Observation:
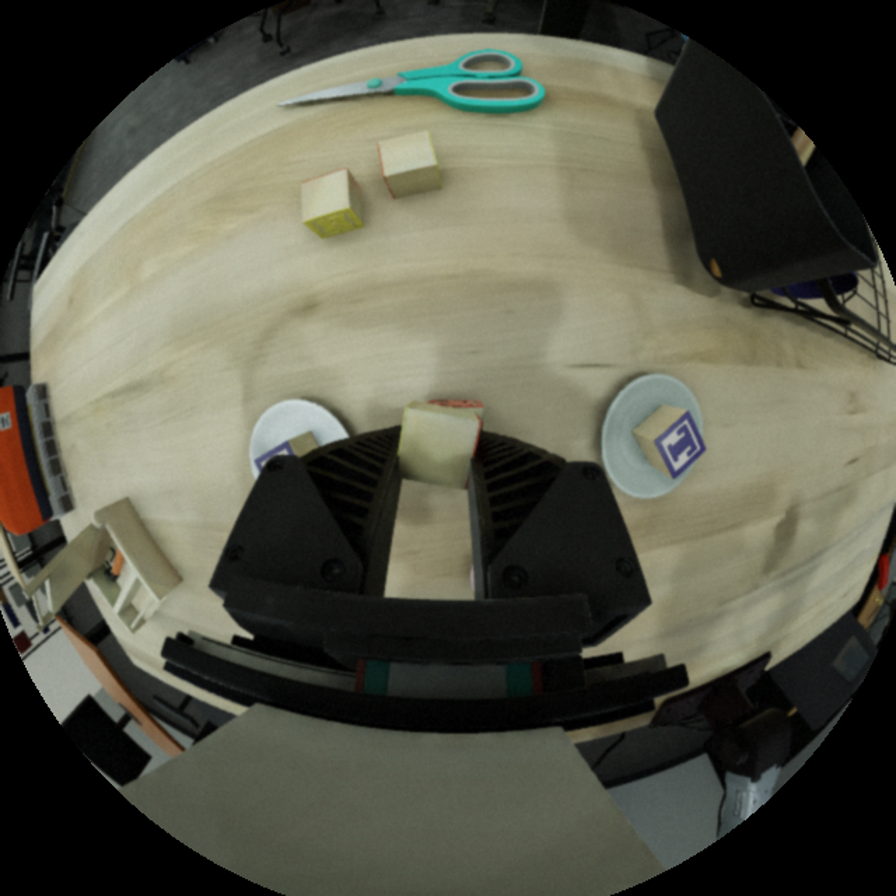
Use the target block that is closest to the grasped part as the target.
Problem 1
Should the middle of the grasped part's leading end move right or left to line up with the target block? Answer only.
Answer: Right

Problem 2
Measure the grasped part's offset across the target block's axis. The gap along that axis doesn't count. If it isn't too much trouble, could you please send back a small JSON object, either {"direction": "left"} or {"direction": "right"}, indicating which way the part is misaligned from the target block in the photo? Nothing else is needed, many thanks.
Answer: {"direction": "left"}

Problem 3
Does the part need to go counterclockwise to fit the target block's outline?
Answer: Yes

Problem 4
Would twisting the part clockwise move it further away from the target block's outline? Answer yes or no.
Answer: Yes

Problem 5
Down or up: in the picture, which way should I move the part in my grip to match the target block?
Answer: down

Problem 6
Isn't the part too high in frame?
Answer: Yes

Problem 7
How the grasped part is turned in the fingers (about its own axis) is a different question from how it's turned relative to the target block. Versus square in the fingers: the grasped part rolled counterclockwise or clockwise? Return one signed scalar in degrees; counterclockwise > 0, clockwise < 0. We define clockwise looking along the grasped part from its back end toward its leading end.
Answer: -9.4

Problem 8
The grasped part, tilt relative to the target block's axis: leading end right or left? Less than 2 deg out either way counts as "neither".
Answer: Left

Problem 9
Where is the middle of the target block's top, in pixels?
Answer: (453, 435)

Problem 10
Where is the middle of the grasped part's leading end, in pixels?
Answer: (439, 435)

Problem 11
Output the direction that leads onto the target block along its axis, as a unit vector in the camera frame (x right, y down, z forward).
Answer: [0.06, -0.23, 0.97]

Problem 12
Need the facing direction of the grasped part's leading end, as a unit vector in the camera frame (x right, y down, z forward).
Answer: [0.00, -0.23, 0.97]

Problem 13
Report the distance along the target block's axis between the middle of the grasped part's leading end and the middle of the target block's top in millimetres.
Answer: Hard to tell from nearly end-on: probably 1 to 19 mm. A look from the side would help.

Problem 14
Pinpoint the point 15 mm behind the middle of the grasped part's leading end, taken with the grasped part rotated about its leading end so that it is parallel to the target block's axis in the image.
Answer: (436, 442)

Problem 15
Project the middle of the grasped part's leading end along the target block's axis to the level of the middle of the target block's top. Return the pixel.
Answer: (440, 432)

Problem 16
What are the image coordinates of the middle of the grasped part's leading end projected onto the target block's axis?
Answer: (452, 438)

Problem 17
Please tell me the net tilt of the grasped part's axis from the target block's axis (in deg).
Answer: 3.2
